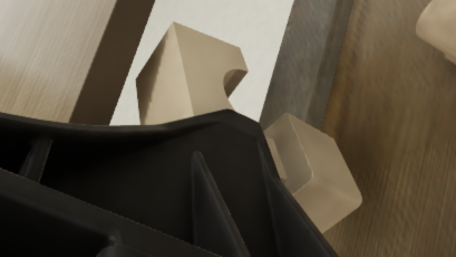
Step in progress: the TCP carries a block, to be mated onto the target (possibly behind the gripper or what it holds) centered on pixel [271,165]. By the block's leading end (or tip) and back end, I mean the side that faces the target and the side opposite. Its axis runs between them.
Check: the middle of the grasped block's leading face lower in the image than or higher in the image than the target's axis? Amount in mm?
4.3 mm higher
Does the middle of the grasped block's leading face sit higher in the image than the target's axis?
Yes
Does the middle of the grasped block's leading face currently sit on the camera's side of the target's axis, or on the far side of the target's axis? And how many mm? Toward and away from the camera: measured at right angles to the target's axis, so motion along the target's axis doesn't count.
3.0 mm to the camera's side
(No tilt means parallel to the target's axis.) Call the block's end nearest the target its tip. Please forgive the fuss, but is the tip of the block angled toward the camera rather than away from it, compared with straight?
Yes
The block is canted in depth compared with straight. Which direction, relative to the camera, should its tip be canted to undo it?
Away from the camera
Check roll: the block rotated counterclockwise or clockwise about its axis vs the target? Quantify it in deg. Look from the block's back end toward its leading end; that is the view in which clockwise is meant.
0°
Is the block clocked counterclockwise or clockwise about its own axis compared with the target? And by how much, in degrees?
0°
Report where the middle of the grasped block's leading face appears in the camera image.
[237, 134]
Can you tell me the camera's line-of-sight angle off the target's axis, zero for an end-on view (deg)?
46
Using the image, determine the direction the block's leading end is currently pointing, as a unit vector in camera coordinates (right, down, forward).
[0.86, 0.34, 0.38]
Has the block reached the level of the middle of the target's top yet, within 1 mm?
No
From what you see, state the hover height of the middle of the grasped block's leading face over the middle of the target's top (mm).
23.2
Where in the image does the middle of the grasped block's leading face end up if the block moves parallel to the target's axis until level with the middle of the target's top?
[282, 156]
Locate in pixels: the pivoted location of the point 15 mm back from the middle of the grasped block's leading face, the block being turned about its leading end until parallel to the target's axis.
[205, 117]
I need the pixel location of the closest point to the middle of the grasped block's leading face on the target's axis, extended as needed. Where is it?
[226, 143]
